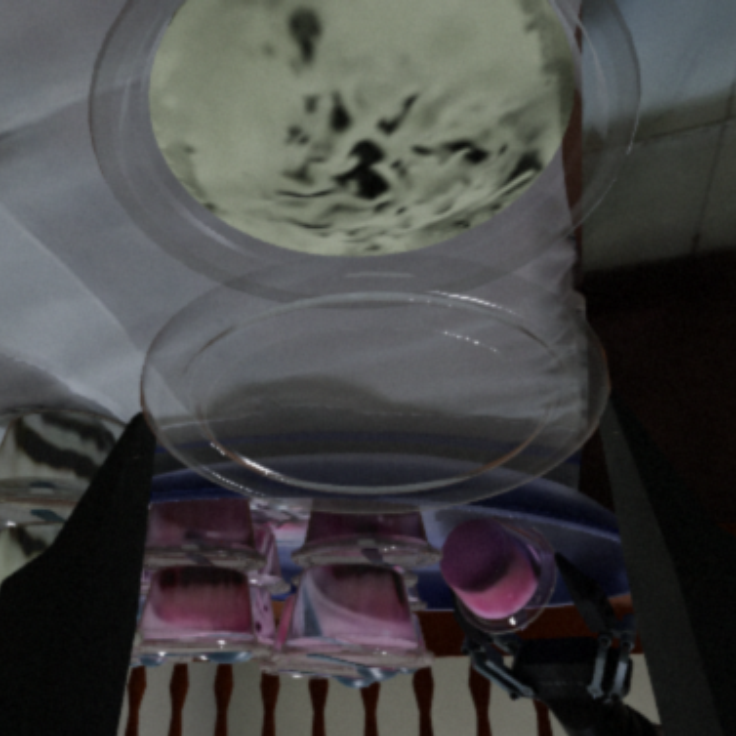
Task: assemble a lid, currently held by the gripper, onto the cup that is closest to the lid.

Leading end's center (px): (370, 410)
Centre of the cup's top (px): (361, 178)
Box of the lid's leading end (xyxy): [142, 251, 605, 498]
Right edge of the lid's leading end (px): (598, 406)
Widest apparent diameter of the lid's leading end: 464 px
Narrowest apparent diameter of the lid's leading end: 246 px
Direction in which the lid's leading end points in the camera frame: [0.02, -0.83, 0.56]
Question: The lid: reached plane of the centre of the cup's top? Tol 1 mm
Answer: No
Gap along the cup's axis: 25.5 mm
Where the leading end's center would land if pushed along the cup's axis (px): (366, 290)
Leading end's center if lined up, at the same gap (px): (365, 323)
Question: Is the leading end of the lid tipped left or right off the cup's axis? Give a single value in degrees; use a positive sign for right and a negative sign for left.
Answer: 1
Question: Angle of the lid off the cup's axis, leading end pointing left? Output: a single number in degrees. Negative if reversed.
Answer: -1
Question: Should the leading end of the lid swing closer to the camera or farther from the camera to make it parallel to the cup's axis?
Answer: Closer
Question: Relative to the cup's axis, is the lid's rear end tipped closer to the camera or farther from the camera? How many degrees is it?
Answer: 9 degrees closer
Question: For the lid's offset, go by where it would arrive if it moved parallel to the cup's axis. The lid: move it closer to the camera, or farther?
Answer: Closer
